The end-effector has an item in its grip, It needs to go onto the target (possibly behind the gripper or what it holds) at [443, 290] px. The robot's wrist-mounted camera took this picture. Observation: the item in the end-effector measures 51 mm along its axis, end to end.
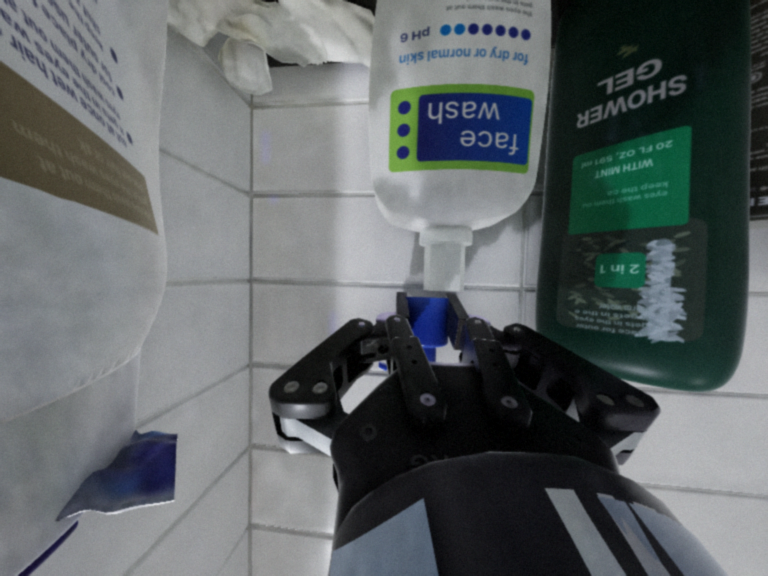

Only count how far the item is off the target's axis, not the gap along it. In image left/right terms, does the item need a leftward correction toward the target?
No
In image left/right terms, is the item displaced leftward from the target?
Yes
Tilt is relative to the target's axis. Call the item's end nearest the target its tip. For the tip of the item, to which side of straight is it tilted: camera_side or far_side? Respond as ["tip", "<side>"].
["tip", "far_side"]
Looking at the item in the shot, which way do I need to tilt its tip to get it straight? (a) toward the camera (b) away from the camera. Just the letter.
a
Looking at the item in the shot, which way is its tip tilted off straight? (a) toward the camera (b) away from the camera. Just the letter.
b
